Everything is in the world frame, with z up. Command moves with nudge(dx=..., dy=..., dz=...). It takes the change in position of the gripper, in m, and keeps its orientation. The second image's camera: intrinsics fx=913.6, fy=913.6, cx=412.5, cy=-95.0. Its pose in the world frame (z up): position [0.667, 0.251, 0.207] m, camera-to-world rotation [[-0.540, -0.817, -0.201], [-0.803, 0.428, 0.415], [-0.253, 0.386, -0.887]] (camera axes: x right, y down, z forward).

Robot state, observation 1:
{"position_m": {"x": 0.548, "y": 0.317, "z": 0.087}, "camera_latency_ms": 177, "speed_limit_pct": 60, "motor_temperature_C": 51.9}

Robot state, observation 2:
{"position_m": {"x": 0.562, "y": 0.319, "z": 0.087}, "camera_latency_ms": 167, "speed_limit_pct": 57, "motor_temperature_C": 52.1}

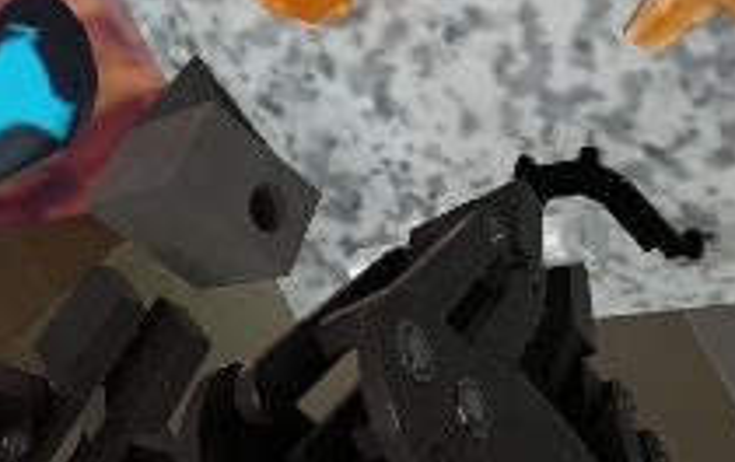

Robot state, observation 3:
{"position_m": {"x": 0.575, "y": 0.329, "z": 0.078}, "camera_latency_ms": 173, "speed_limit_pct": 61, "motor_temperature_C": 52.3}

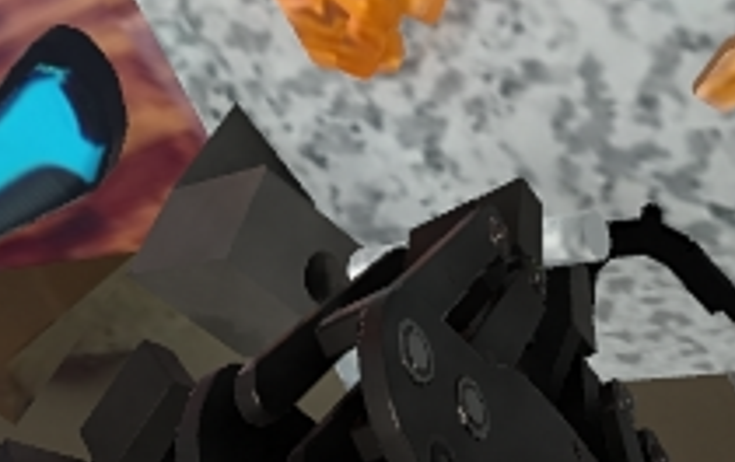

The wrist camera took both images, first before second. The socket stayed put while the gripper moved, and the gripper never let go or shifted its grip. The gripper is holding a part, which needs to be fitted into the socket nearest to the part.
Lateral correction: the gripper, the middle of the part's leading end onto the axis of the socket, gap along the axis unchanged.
nudge(dx=0.004, dy=0.001, dz=0.004)
